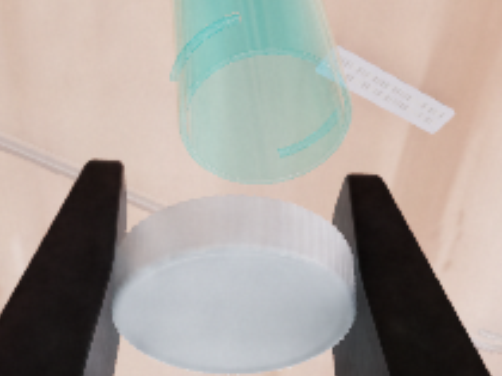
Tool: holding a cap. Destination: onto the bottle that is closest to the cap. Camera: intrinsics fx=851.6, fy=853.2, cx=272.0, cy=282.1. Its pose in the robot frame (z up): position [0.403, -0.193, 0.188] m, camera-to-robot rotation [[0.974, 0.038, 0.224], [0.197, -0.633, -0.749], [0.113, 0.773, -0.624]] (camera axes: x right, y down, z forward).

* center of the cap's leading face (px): (234, 268)
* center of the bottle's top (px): (266, 122)
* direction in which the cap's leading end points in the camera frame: [-0.03, -0.83, 0.56]
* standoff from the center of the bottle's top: 24.6 mm
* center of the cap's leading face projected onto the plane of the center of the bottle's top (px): (218, 122)
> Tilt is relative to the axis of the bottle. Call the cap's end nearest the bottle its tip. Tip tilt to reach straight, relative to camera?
4.6° away from the camera.
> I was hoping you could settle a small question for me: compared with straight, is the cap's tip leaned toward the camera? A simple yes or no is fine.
Yes
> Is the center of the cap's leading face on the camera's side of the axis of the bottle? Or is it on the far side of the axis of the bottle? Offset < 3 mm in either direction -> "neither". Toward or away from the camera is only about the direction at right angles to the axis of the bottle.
neither
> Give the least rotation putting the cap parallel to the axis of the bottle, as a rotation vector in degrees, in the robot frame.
[-6, 4, 0]
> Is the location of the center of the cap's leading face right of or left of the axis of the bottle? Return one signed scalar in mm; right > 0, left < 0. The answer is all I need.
-6.2
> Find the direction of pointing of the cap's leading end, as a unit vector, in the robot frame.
[0.06, 0.10, -0.99]
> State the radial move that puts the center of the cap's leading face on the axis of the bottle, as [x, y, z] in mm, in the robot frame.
[6.3, 0.7, 0.0]
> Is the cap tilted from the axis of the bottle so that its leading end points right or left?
right
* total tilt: 7.0 degrees
